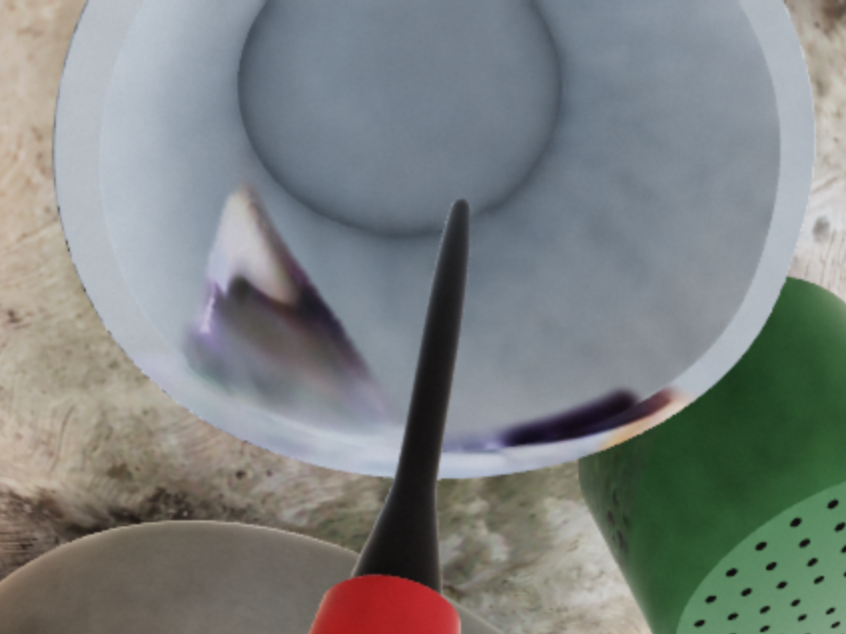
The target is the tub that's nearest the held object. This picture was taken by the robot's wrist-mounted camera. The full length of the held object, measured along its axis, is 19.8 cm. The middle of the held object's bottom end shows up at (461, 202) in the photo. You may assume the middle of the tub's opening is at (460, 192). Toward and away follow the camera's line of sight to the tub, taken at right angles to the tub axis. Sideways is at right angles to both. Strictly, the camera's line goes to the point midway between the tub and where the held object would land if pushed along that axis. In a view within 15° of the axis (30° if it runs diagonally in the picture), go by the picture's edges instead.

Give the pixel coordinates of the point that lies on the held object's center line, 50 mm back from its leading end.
(446, 300)
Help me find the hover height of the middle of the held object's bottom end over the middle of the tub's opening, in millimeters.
9.7 mm
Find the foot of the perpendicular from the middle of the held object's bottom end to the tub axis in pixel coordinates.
(467, 204)
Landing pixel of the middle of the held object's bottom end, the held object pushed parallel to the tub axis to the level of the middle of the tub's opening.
(455, 191)
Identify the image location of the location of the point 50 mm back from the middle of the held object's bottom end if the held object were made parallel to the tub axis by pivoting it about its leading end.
(503, 283)
